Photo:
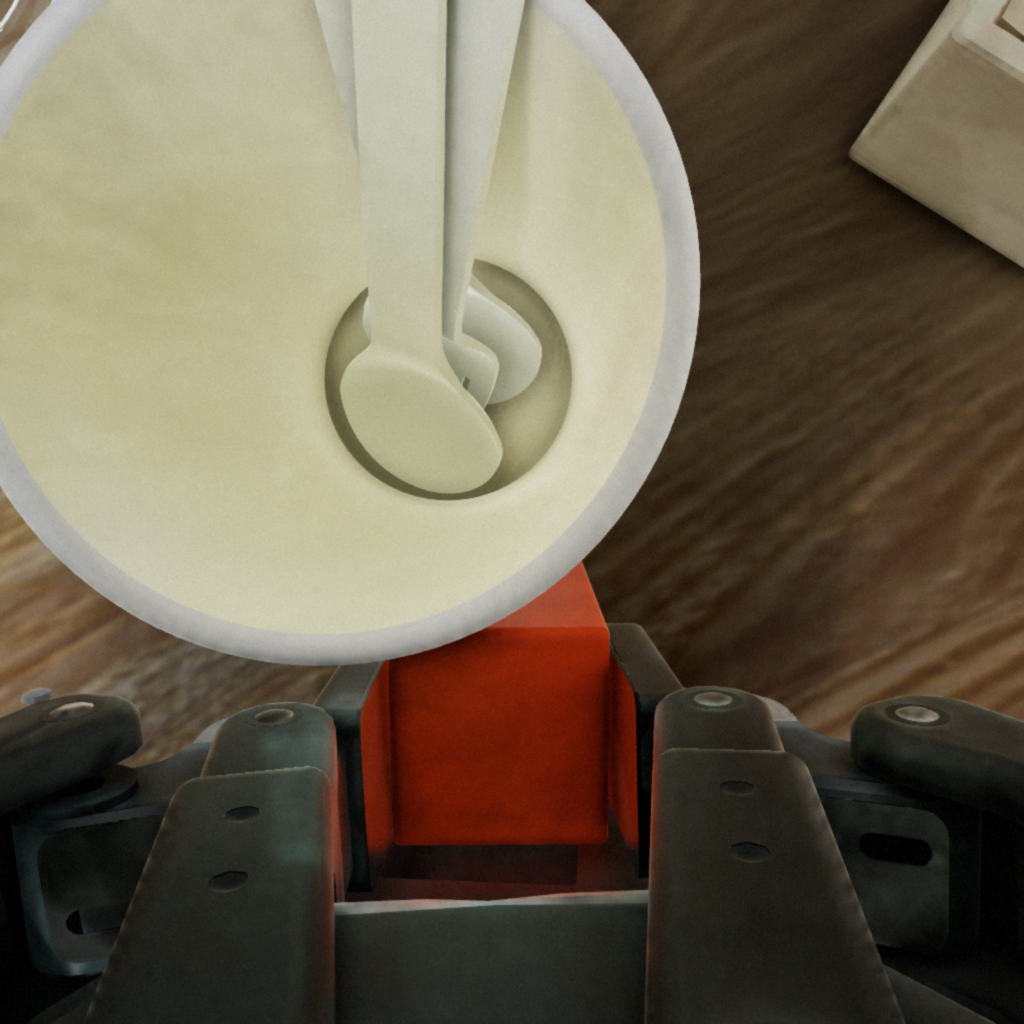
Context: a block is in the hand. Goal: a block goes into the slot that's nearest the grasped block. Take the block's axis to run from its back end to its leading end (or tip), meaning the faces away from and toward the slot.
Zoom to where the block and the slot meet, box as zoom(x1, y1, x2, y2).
zoom(170, 464, 730, 1024)
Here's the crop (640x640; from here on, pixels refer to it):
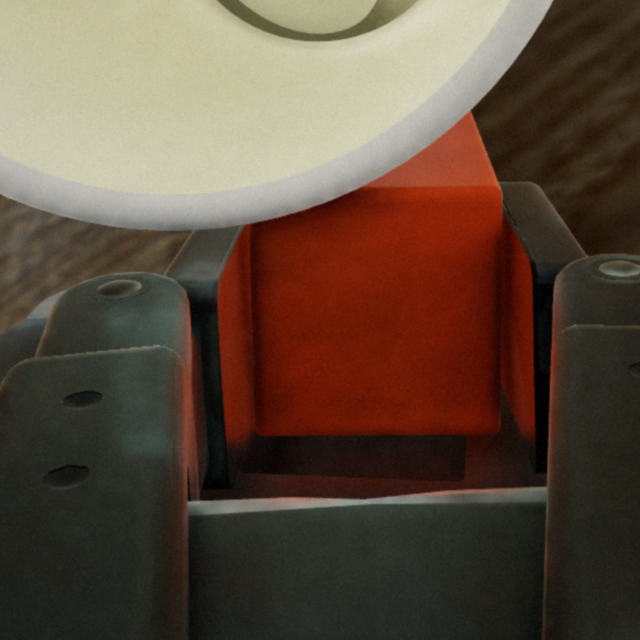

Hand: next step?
Swing the block's back end 5 degrees away from the viewer, pivoting on its leading end. Twist it 5 degrees clockwise, as seen from its back end. Move the block 2.6 mm to the left and 2.1 mm toward the viewer. Then guide it straight in.

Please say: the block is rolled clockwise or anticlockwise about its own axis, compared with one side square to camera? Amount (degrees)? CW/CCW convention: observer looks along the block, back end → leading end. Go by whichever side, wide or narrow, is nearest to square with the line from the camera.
1 degree clockwise

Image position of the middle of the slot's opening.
(362,375)

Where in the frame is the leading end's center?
(380,333)

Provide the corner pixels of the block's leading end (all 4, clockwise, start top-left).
(298,263), (464,262), (501,437), (253,439)

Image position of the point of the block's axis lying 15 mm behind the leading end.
(379,232)

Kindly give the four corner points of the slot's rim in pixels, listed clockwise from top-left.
(296,307), (472,312), (464,482), (198,470)

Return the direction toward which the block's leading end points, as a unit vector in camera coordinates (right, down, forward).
[0.01, 0.99, 0.15]

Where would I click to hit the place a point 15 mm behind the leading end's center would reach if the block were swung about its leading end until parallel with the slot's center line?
(379,229)

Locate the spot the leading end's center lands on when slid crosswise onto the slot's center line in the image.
(361,338)

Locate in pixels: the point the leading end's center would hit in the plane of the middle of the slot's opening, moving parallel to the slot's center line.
(380,370)
